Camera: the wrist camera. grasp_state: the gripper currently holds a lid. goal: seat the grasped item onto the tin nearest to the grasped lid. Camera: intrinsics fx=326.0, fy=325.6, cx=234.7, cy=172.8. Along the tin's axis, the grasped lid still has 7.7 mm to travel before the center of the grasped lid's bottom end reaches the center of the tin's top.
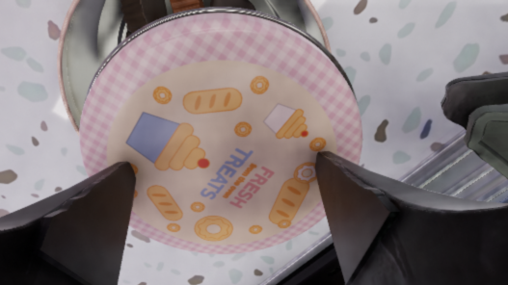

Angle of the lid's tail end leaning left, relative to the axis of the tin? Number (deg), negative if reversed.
-1

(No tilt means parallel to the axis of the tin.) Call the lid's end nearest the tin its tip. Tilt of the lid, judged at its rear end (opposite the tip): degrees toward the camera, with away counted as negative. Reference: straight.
-4°

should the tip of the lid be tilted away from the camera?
yes

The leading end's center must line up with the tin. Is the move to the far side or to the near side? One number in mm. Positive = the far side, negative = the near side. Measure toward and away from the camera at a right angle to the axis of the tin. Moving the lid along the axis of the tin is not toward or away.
-24

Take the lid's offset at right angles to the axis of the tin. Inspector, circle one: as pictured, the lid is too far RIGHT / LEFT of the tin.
Right

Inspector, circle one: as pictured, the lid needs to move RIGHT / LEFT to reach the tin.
Left
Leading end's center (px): [223, 153]
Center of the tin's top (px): [198, 101]
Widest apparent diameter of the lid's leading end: 276 px
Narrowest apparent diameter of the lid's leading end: 233 px
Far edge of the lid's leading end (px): [213, 240]
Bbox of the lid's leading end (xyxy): [82, 6, 359, 240]
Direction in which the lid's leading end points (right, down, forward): [-0.03, -0.62, 0.78]
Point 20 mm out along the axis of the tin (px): [195, 118]
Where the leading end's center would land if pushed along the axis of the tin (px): [223, 146]
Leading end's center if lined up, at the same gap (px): [197, 107]
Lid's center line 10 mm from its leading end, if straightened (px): [223, 163]
